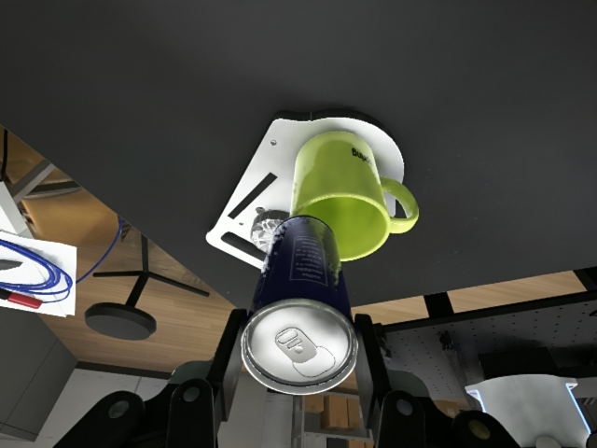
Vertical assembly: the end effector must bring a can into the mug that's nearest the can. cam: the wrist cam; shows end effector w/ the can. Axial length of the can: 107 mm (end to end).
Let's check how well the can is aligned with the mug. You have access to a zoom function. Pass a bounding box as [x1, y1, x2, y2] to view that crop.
[150, 110, 460, 420]
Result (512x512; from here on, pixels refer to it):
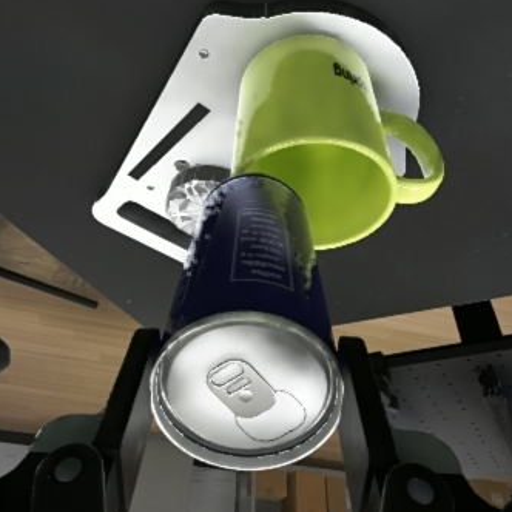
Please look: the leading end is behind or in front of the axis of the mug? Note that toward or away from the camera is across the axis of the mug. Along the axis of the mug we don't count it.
In front
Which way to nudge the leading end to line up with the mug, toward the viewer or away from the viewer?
Away
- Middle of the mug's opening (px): (311, 202)
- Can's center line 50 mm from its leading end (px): (250, 280)
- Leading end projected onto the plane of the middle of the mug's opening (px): (254, 189)
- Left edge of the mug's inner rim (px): (234, 203)
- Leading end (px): (253, 222)
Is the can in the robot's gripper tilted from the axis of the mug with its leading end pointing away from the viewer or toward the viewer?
Away
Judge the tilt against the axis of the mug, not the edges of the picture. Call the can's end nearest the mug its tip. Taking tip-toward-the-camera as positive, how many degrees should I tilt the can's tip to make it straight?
26 degrees
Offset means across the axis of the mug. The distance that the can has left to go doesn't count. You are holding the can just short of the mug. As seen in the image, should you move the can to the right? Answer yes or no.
Yes
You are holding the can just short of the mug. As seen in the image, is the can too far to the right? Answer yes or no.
No
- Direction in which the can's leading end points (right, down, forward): [0.03, -0.36, 0.93]
